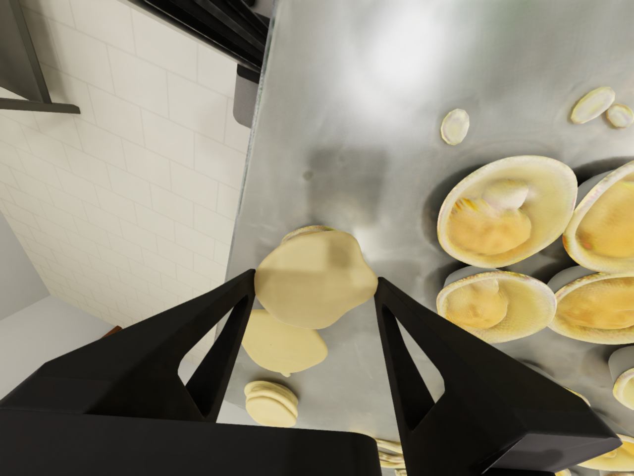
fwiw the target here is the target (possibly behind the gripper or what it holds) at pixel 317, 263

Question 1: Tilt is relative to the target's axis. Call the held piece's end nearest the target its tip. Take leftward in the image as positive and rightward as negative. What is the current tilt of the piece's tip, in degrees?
11°
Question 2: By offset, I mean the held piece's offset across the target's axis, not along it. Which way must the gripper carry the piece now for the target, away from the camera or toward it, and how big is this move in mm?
Toward the camera, 1.3 mm.
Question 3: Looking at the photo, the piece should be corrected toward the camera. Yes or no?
Yes
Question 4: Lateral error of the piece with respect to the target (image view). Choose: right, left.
Right
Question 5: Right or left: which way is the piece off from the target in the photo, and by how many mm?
Right, 3.3 mm
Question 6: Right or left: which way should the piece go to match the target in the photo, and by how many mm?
Left, 3.3 mm
